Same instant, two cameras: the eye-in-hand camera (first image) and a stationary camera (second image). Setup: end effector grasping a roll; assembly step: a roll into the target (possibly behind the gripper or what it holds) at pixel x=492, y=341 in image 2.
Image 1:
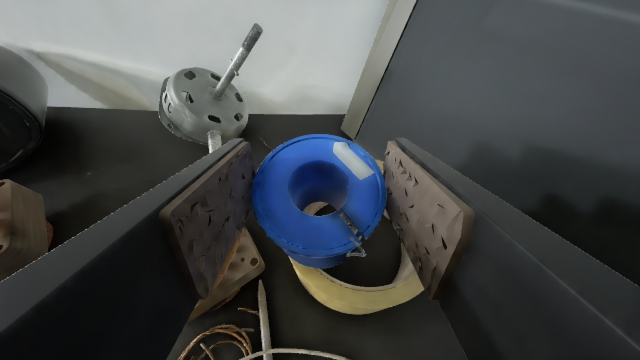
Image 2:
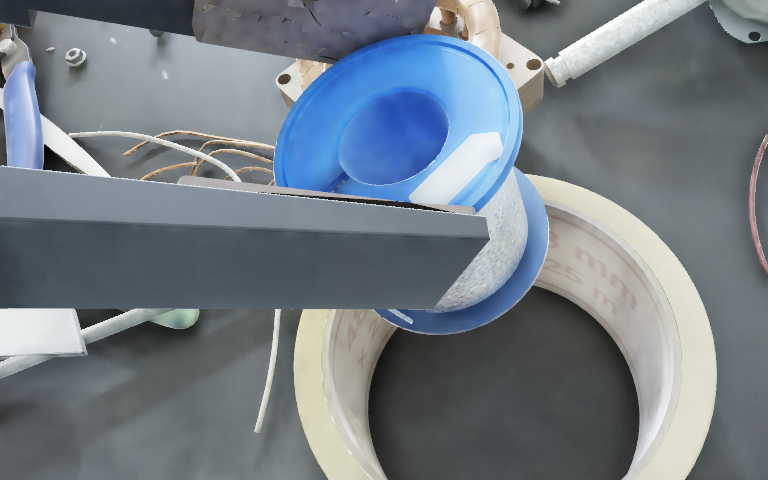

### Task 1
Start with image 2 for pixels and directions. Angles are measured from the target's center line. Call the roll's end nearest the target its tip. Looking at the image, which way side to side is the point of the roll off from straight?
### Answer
Right
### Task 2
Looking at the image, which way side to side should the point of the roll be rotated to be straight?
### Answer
Left
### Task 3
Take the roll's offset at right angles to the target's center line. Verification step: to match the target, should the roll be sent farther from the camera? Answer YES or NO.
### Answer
NO
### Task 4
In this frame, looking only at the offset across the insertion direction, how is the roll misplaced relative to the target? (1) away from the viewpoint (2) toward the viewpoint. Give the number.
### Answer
1
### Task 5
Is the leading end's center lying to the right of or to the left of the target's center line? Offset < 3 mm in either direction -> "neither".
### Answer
Left
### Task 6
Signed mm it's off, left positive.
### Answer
6.7 mm
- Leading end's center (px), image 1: (319, 220)
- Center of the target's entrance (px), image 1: (360, 214)
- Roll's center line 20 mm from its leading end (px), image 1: (319, 208)
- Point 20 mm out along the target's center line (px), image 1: (366, 198)
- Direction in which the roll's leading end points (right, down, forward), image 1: [0.01, 0.47, 0.88]
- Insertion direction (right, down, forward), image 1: [0.01, 0.58, 0.81]
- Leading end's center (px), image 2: (446, 239)
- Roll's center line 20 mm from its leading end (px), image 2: (424, 197)
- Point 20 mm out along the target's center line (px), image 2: (488, 307)
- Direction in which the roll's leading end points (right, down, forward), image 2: [0.32, 0.46, 0.83]
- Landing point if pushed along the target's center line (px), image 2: (449, 255)
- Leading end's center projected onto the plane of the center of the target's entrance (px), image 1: (320, 226)
